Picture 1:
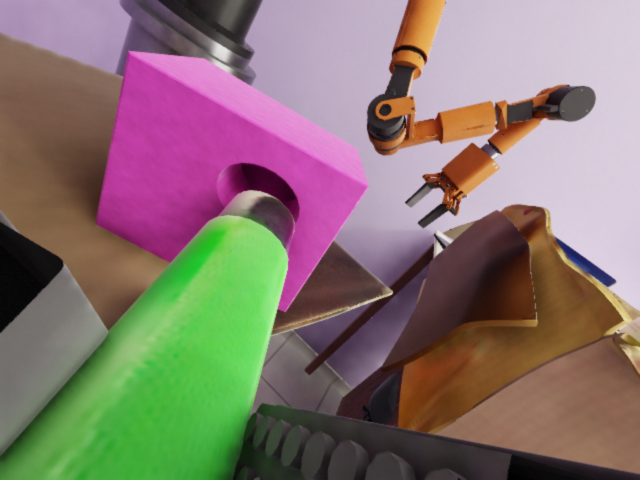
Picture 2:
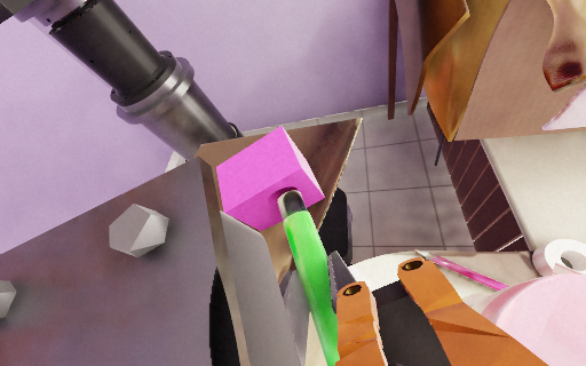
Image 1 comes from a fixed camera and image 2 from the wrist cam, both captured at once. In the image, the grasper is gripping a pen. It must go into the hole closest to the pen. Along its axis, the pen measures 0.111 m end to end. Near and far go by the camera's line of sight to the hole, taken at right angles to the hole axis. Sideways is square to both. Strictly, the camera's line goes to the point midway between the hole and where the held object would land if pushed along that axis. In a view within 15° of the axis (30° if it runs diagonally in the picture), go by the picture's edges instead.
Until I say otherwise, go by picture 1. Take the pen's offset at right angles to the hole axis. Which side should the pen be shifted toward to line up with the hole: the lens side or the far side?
the lens side
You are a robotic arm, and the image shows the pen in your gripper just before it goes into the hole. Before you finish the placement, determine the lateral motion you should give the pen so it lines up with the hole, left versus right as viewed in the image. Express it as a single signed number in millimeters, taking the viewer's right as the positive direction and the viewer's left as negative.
-3.4 mm
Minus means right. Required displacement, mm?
3.4 mm
